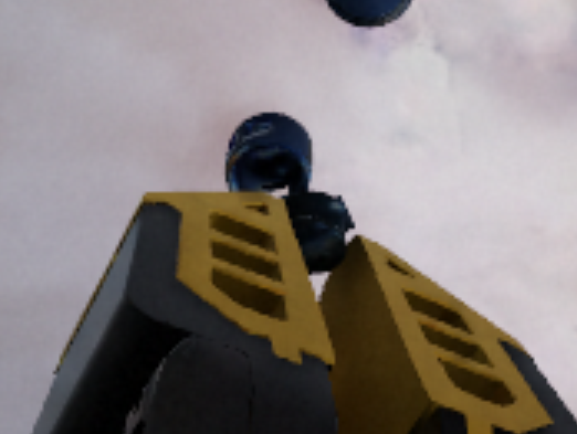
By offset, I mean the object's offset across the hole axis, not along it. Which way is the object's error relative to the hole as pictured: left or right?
Right
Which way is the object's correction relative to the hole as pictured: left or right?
Left
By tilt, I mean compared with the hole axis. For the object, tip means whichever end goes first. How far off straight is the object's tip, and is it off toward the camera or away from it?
11°, toward the camera
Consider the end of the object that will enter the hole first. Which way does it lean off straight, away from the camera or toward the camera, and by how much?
Toward the camera, 11°
